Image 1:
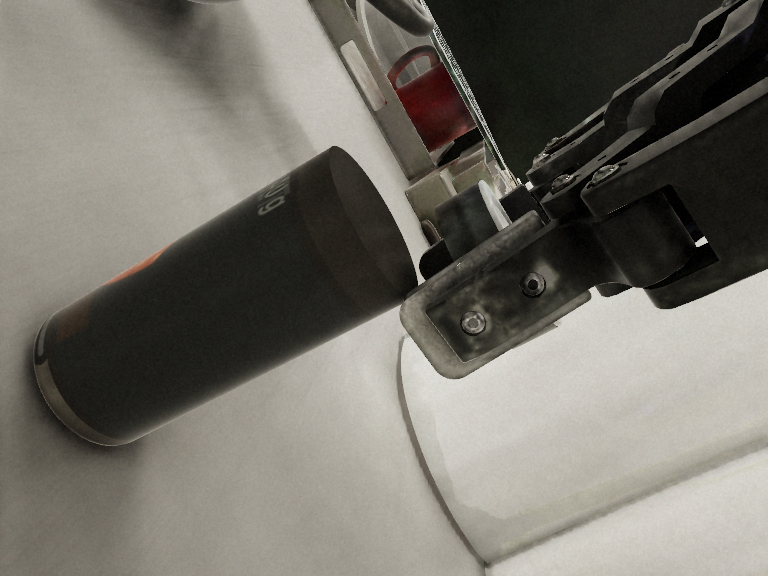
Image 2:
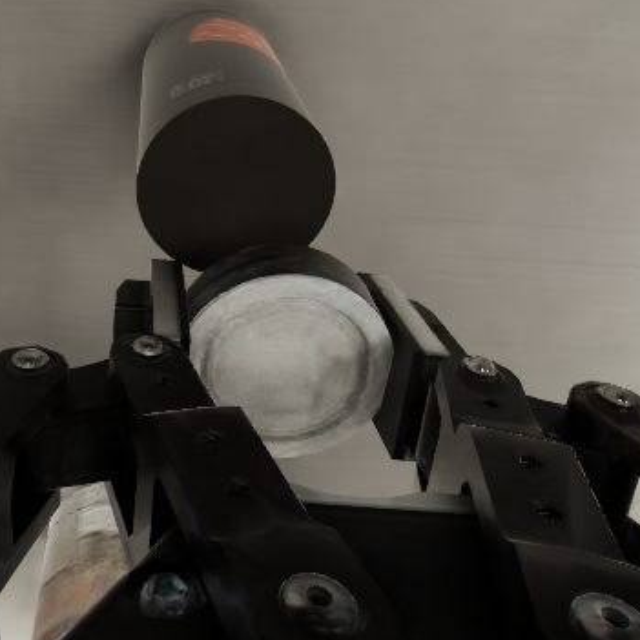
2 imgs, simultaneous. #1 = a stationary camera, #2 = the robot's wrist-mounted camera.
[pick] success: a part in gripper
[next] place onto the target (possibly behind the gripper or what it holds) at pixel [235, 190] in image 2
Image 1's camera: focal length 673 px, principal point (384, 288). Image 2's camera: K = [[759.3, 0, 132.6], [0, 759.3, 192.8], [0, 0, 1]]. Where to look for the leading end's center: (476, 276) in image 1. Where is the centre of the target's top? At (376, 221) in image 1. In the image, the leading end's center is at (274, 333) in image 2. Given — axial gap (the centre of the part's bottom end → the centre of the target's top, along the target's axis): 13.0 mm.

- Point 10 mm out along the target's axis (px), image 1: (412, 201)
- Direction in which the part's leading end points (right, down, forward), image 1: [-0.84, 0.47, 0.27]
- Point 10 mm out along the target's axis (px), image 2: (240, 212)
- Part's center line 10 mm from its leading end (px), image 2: (282, 363)
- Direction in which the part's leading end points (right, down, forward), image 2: [0.02, -0.39, 0.92]
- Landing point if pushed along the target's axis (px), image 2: (265, 298)
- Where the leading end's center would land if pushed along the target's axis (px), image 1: (430, 299)

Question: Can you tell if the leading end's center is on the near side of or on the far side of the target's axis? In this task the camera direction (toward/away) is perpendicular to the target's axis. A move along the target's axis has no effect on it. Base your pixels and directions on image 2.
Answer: Far side

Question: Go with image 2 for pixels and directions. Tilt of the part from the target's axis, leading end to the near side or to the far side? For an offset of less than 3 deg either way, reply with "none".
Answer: none
